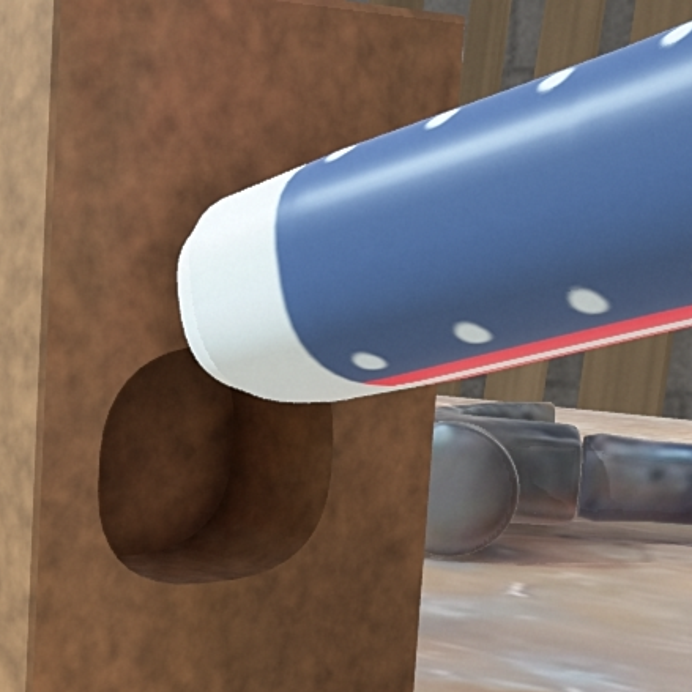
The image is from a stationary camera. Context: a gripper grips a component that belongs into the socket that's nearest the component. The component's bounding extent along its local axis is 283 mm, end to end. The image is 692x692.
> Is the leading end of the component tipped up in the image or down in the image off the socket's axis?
Down

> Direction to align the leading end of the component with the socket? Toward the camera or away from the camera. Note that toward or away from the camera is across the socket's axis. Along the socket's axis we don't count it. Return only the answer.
Away

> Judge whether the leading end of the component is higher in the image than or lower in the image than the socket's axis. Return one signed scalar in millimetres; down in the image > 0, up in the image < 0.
-17

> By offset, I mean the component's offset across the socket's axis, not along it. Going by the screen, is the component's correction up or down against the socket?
The correction is down on the screen.
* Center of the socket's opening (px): (220, 464)
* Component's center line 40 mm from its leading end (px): (597, 209)
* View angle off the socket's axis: 43.4 degrees
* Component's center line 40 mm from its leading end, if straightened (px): (592, 332)
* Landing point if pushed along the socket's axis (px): (200, 302)
